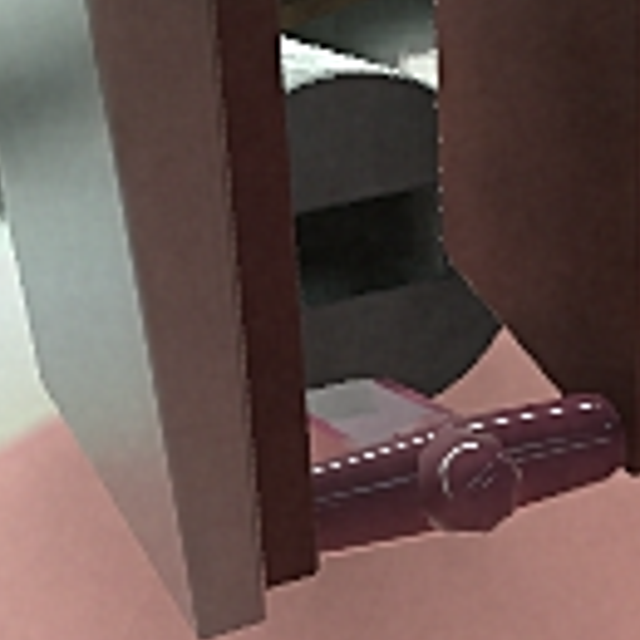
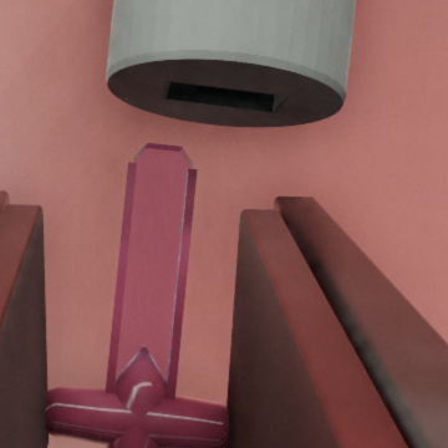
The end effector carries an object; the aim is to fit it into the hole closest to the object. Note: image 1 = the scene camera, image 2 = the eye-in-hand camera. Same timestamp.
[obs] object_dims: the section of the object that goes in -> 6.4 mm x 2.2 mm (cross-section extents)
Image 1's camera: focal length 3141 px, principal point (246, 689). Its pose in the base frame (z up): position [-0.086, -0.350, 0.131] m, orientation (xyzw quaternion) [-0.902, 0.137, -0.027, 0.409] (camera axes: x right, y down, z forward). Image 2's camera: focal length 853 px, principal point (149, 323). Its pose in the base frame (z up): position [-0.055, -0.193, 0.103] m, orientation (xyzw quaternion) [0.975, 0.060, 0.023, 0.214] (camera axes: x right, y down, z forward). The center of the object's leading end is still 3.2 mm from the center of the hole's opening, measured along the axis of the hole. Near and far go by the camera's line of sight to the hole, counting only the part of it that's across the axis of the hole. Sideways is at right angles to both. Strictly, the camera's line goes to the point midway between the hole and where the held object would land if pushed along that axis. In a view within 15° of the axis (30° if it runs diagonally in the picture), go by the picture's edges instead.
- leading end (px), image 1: (327, 405)
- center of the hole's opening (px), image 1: (359, 248)
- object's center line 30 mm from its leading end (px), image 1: (478, 490)
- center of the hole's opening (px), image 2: (223, 97)
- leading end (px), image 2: (164, 147)
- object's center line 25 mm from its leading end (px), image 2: (137, 413)
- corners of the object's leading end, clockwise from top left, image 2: (134, 141), (194, 147), (193, 153), (134, 146)
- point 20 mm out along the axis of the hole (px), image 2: (198, 331)
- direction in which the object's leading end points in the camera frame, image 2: [0.10, -0.99, 0.04]
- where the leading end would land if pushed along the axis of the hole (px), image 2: (167, 113)
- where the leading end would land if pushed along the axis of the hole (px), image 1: (314, 395)
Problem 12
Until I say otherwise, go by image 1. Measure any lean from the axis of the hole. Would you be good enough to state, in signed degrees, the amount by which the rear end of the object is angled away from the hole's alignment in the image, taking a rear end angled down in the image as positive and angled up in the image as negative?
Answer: -2°
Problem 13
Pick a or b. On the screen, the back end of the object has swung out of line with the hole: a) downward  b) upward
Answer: b
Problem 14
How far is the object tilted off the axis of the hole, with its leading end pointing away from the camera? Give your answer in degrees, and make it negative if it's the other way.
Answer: 1
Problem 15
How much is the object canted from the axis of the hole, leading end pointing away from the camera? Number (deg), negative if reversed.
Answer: 1
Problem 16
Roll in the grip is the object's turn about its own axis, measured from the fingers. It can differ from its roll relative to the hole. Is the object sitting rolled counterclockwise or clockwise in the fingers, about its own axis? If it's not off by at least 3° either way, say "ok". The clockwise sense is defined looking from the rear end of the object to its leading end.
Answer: ok
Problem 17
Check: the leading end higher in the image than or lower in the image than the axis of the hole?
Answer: lower
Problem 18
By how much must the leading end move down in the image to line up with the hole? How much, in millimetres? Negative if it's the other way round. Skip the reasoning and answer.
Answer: -8.5
